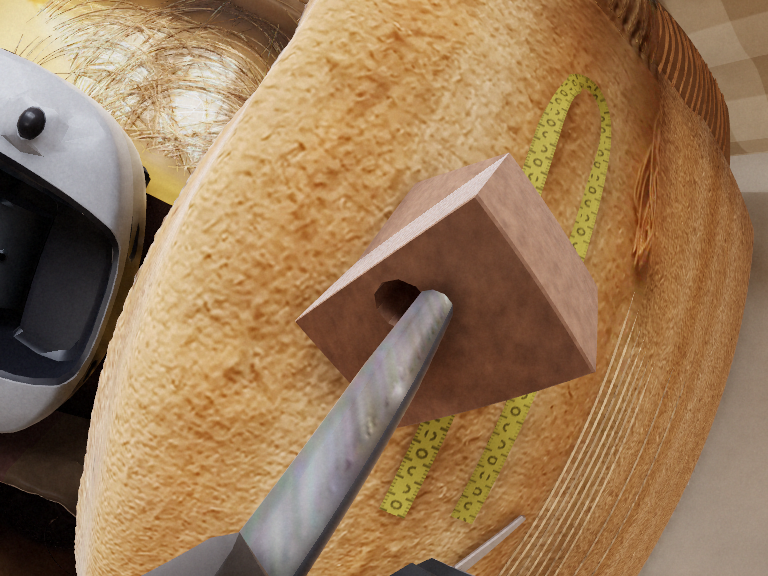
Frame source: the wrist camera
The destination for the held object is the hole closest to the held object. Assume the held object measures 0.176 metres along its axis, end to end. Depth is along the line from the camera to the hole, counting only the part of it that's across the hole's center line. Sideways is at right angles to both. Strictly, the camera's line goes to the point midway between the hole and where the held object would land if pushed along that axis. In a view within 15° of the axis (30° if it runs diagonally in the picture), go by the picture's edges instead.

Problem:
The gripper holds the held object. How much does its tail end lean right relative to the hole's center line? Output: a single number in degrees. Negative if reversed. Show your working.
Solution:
Leading end at (434, 306)
50 mm back along its center line: (326, 474)
If it were straight, that would be at (324, 472)
The difference has a component of 2.8 px right
At about 6.12 px/mm, that's 2.8 / 6.12 = 0.5 mm
Its tail end leans asin(0.5 / 50) = 1° that way, so its leading end points left
=> 1
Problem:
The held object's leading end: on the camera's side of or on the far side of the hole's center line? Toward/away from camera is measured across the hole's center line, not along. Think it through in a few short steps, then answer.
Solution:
Leading end at (434, 306), hole at (401, 306)
Gap along the axis ≈ 4.2 mm
Pushed straight in, it lands at (440, 297)
Its miss has a component of 28.8 px towards the camera
Scale that way ≈ 2.9 px/mm
Offset = 28.8 / 2.9 = 9.9 mm
=> Camera's side
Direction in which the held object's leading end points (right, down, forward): [0.43, -0.52, 0.74]
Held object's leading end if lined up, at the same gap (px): (394, 314)
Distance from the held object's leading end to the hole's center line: 12.2 mm
